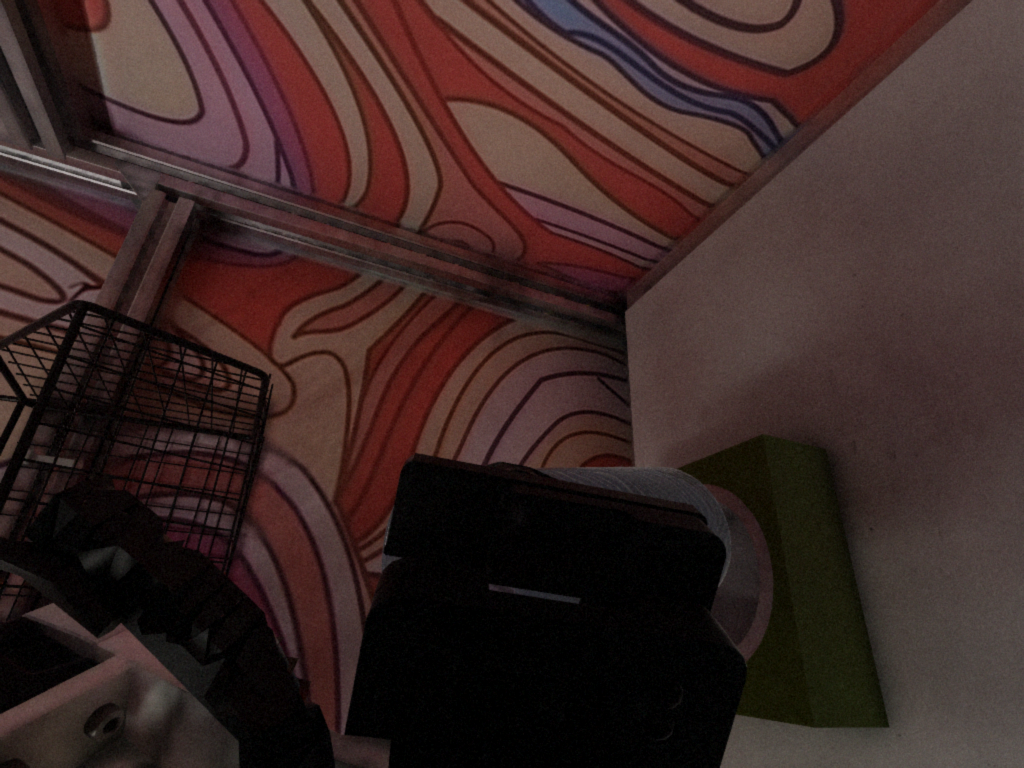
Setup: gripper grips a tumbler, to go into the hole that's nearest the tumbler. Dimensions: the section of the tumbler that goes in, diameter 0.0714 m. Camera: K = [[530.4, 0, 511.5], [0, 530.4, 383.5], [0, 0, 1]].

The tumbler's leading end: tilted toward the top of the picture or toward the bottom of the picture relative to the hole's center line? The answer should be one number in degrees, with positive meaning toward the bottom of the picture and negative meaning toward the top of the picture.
-13
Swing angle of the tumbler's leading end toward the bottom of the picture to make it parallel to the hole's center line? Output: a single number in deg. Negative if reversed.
13
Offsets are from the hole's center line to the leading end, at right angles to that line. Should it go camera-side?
Yes.
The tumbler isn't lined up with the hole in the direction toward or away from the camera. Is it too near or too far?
Too far
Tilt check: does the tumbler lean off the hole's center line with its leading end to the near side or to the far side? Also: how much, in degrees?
20° to the far side
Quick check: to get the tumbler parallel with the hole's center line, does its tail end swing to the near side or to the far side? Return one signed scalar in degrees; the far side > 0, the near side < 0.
20
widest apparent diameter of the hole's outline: 159 px
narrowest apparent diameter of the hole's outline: 104 px
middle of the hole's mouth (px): [700, 573]
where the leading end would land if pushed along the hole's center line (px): [690, 536]
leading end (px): [668, 533]
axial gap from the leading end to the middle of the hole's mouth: 14.2 mm
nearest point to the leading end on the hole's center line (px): [677, 570]
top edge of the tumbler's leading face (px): [663, 466]
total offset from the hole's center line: 19.1 mm
